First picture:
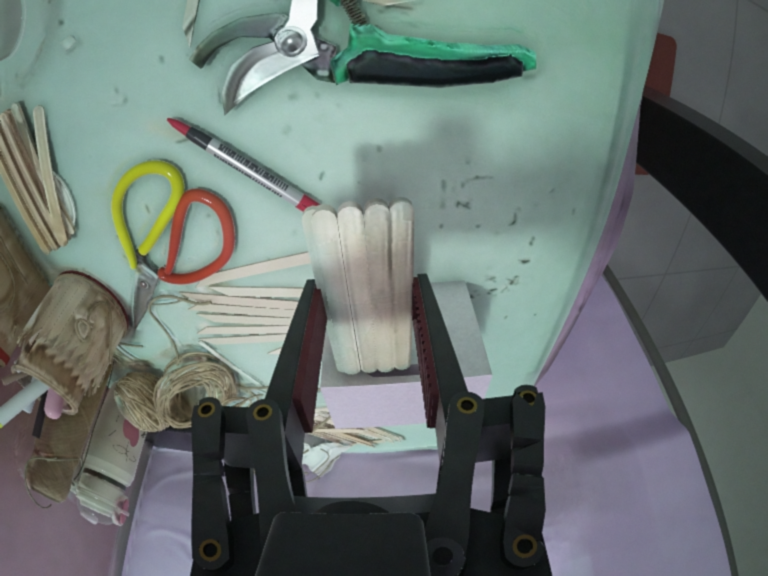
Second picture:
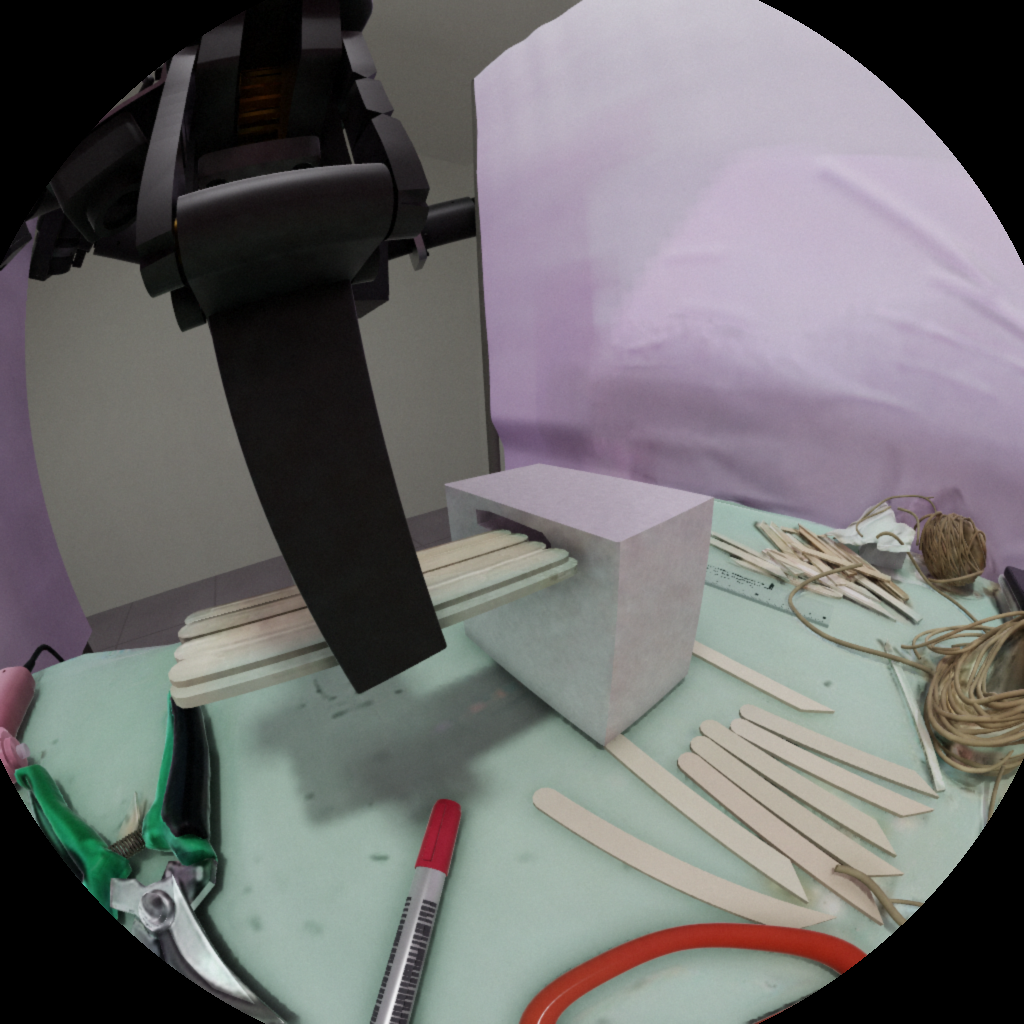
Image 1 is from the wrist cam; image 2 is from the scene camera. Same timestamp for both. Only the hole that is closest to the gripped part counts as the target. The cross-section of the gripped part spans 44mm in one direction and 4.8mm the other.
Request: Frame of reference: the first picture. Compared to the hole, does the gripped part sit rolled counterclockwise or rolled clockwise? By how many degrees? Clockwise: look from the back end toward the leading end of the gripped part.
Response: 2° counterclockwise

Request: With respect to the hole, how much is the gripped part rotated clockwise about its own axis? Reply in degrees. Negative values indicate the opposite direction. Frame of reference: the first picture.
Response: -2

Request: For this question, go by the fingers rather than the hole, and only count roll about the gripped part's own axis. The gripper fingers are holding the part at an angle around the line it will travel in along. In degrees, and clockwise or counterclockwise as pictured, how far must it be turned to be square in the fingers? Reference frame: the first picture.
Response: 3 degrees, clockwise

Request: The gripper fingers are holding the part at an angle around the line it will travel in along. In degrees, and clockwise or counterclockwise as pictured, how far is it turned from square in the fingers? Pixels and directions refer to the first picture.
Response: 3 degrees, counterclockwise

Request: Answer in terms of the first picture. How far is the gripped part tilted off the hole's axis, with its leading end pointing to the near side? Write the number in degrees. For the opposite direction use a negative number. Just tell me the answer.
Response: -1
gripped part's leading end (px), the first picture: (374, 369)
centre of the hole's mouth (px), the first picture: (405, 370)
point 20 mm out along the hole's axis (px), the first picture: (405, 350)
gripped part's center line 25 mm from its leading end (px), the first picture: (371, 345)
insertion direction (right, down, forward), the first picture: [0.05, 0.73, 0.69]
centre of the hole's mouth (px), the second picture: (509, 528)
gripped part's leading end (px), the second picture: (538, 545)
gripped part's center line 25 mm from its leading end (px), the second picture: (474, 566)
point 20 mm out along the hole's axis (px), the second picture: (462, 543)
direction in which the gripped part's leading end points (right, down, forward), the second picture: [0.81, -0.21, 0.55]
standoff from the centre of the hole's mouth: 0.15 cm
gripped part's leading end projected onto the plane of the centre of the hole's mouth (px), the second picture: (541, 544)
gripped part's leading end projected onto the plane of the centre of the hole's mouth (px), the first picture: (374, 371)
